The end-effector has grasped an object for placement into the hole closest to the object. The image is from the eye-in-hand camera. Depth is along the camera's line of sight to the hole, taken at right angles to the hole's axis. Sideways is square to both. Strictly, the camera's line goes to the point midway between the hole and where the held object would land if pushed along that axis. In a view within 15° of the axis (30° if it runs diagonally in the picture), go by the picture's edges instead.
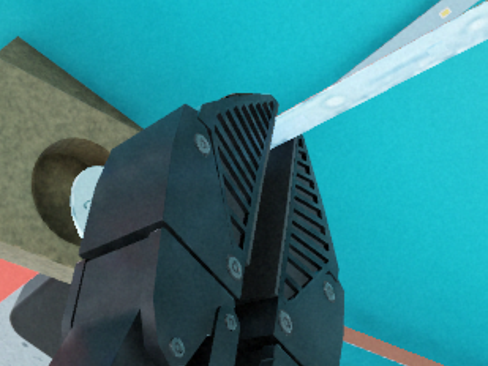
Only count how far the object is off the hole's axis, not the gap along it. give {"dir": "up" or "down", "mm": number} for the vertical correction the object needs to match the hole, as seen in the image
{"dir": "up", "mm": 14.1}

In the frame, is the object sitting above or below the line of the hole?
Below

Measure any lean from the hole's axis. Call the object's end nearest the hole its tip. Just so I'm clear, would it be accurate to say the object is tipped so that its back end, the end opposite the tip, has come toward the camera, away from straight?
No

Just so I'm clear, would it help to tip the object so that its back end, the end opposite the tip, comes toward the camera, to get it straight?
Yes
